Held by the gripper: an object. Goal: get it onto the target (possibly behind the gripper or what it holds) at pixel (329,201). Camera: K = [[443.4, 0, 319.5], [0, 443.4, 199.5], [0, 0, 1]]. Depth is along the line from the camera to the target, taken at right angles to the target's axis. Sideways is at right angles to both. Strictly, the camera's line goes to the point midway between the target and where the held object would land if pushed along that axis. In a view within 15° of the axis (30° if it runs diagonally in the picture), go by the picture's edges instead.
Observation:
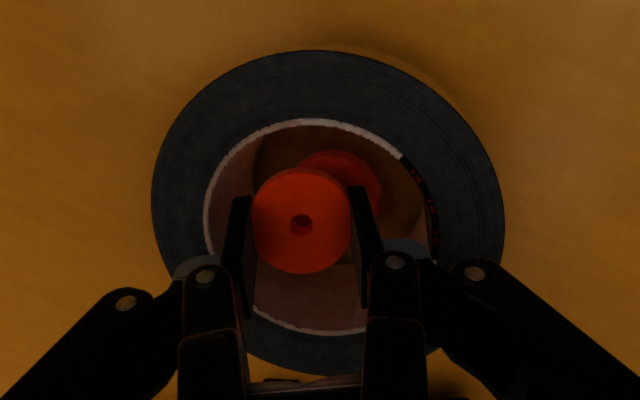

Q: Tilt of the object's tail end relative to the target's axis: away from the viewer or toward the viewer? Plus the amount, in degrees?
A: toward, 10.3°
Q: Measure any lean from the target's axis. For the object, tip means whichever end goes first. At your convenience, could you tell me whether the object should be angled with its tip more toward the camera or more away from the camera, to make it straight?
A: Toward
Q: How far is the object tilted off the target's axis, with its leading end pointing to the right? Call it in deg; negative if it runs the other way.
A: -8.3
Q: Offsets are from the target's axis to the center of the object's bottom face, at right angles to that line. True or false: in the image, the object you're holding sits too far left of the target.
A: True
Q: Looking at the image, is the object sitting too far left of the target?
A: Yes
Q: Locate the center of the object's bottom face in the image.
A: [302, 216]
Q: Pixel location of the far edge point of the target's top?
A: [311, 238]
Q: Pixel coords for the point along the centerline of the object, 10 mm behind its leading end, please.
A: [301, 225]
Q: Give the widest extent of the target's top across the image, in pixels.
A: 93 px
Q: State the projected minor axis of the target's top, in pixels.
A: 84 px
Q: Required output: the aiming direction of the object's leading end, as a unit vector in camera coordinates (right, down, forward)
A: [-0.03, -0.27, 0.96]
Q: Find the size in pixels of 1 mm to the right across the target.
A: 2.6
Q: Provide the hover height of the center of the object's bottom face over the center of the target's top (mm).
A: 16.4 mm
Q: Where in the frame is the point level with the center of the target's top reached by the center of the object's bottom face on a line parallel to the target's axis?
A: [310, 199]
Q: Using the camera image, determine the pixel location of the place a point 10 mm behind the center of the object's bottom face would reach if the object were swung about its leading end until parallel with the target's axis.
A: [295, 228]
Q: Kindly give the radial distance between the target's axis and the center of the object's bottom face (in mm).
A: 7.5 mm
